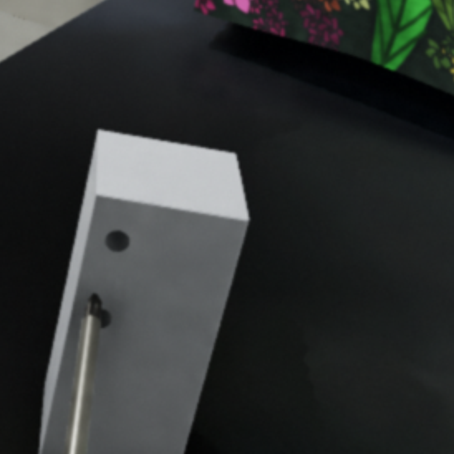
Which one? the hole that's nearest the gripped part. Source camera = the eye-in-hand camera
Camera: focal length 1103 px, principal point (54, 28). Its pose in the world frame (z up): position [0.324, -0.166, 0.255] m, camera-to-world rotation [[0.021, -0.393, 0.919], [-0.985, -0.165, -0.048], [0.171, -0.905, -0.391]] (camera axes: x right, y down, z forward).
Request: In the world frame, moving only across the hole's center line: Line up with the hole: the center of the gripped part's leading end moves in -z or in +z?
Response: -z
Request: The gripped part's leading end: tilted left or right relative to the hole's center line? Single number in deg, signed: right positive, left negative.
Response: 3.5
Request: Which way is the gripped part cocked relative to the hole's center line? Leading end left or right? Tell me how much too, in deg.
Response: 3.5 degrees right
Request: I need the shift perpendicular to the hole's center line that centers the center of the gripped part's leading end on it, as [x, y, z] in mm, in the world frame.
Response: [-0.1, -3.0, -8.5]
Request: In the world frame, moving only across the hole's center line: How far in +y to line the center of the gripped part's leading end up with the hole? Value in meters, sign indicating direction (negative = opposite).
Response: -0.003
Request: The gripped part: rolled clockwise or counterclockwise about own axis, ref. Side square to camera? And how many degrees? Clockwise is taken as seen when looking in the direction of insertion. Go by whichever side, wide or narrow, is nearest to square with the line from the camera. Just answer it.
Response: 9.5 degrees clockwise
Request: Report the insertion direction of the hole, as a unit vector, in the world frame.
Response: [1.00, -0.03, 0.00]
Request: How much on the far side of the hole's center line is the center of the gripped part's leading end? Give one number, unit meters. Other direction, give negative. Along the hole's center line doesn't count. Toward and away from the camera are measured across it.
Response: -0.009
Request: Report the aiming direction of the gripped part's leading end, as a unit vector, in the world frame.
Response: [1.00, -0.09, 0.00]
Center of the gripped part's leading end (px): (94, 294)
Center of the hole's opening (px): (99, 318)
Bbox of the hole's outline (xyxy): [87, 308, 111, 328]
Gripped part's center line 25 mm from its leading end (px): (87, 352)
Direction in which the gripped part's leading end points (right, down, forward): [0.11, -0.38, 0.92]
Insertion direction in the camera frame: [0.05, -0.39, 0.92]
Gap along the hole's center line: 0.001 m
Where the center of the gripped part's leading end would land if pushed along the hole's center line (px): (94, 292)
